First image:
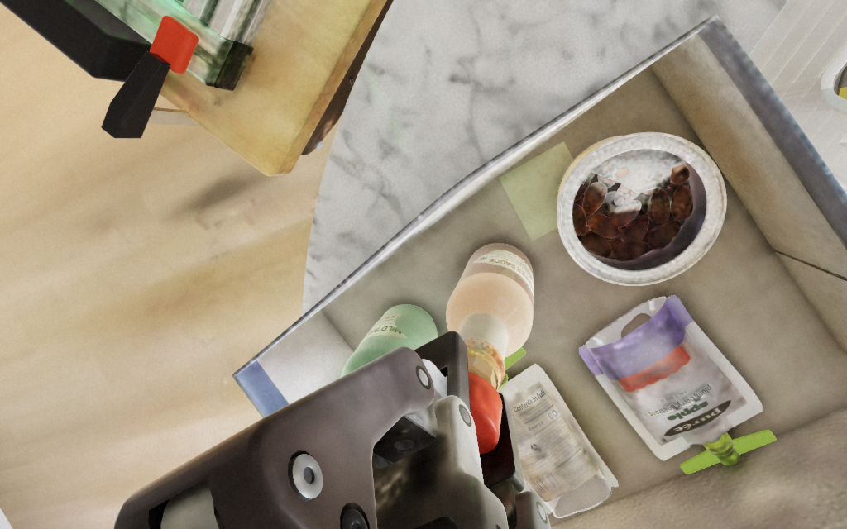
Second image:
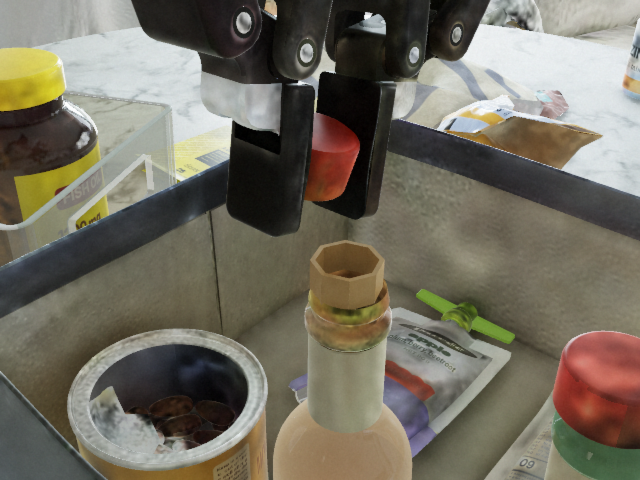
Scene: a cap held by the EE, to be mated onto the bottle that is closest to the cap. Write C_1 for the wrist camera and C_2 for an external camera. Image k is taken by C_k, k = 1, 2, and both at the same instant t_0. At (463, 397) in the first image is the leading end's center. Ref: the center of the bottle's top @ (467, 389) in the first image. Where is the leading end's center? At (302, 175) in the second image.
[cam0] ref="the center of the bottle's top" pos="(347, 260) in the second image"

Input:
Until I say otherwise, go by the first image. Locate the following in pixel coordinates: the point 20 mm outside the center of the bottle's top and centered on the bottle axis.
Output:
(459, 418)
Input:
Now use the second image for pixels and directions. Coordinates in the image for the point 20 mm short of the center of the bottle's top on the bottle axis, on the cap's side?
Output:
(349, 198)
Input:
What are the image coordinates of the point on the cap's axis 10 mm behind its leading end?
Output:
(312, 142)
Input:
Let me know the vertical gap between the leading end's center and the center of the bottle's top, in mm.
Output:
26.9
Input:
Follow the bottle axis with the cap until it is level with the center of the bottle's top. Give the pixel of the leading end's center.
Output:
(301, 260)
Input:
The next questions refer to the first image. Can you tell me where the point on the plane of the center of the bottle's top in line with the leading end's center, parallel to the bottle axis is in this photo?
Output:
(474, 360)
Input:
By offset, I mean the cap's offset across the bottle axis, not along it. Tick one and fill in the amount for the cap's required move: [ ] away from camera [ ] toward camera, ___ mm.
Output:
Away from camera, 12.9 mm
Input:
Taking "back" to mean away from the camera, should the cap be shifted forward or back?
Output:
back
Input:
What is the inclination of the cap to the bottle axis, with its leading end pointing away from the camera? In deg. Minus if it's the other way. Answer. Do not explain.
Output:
-15
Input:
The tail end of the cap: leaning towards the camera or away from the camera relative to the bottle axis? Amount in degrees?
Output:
15 degrees away
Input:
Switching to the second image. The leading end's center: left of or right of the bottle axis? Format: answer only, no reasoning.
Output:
Left
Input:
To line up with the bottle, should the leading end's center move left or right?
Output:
Right
